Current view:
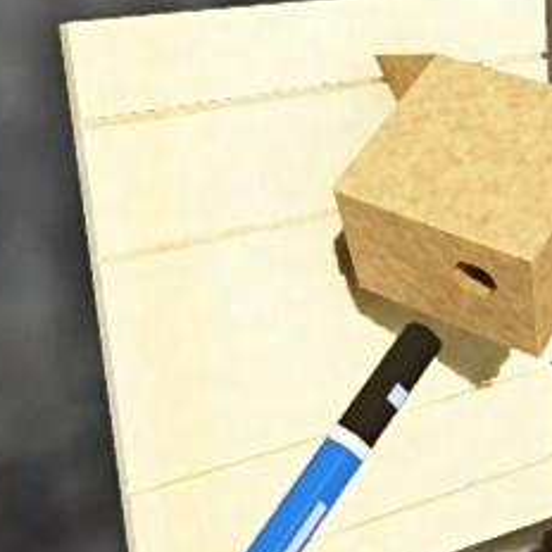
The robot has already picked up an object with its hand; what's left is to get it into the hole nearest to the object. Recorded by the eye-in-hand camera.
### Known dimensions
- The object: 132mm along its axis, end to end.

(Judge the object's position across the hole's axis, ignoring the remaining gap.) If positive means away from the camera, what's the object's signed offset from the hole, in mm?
+3.3 mm
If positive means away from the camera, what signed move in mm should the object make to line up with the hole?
-3.3 mm
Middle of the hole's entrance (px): (474, 279)
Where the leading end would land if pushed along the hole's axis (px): (460, 281)
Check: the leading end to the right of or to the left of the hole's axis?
Left
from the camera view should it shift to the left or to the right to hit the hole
to the right
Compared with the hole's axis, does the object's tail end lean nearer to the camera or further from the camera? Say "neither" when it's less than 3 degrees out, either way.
Further
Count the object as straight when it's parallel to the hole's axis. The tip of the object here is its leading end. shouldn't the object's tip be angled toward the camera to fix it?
no
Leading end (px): (427, 330)
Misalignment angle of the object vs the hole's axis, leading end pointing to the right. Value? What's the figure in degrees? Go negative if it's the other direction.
0
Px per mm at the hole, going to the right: 5.8
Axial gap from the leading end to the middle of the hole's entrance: 11.6 mm
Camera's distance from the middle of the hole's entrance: 17.9 cm
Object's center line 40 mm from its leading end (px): (292, 524)
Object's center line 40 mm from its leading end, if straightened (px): (297, 520)
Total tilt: 7 degrees
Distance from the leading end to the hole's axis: 3.8 mm
